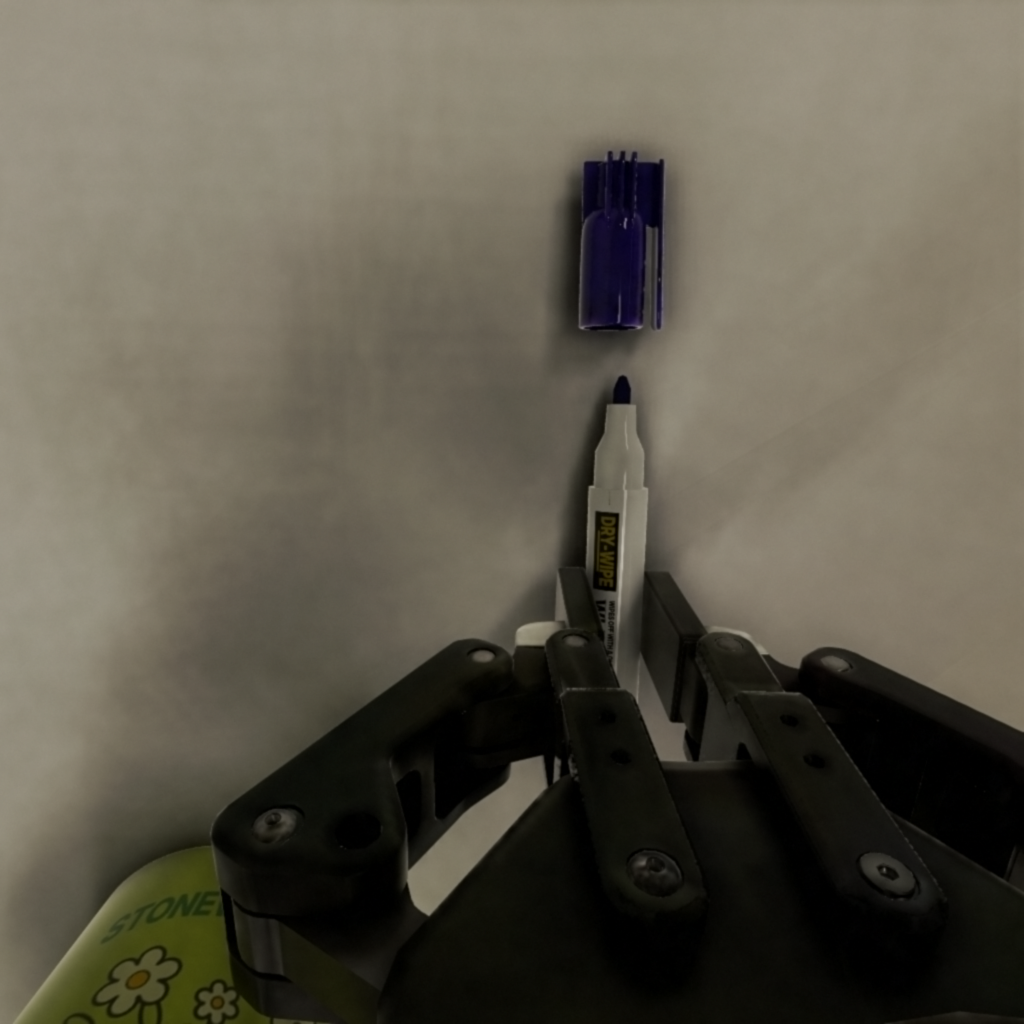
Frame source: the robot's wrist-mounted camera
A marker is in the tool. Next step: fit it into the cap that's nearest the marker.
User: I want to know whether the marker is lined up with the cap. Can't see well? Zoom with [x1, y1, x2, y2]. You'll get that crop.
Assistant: [520, 300, 720, 500]
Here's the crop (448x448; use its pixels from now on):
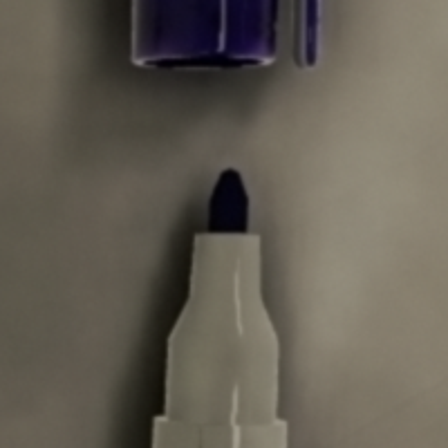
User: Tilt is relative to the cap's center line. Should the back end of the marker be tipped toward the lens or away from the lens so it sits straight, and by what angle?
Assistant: Away from the lens, 4°
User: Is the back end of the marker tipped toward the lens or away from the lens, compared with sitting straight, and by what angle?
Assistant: Toward the lens, 4°
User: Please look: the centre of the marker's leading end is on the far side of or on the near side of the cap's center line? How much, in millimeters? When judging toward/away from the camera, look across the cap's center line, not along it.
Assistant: Hard to tell from this view: probably between 1 mm to the far side and 11 mm to the far side. I'd look again from closer, or from another side.
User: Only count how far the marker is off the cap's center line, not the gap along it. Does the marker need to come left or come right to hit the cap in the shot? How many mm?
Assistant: Left, 3 mm
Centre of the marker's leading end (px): (230, 167)
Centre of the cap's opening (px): (202, 61)
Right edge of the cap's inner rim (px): (264, 61)
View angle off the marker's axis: 84°
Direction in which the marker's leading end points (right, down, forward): [0.02, -0.99, -0.12]
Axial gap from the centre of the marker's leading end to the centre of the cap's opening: 11 mm
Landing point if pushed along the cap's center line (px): (234, 64)
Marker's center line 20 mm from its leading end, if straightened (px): (223, 345)
